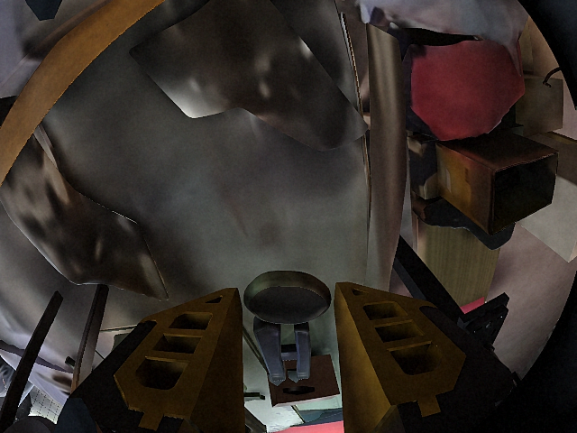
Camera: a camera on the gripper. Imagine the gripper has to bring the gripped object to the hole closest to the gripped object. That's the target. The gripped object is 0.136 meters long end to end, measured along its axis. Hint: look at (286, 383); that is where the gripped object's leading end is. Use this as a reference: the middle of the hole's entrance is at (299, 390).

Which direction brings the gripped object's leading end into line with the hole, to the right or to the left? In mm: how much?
Right, 15.9 mm
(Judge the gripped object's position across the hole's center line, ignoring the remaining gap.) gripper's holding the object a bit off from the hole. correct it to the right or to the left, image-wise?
to the right
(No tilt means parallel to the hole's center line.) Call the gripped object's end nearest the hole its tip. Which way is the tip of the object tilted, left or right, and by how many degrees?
Right, 15 degrees
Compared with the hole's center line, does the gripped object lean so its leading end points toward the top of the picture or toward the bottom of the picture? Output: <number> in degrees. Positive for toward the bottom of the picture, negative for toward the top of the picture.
1
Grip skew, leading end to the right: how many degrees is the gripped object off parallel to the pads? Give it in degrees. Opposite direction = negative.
1
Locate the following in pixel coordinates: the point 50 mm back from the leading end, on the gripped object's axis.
(283, 363)
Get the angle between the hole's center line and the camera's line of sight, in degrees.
19 deg
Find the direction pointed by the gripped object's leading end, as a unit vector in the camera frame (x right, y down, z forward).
[0.04, 0.76, 0.64]
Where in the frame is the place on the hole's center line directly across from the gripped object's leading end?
(307, 384)
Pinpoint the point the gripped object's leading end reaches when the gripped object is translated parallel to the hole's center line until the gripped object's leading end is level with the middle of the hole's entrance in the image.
(280, 390)
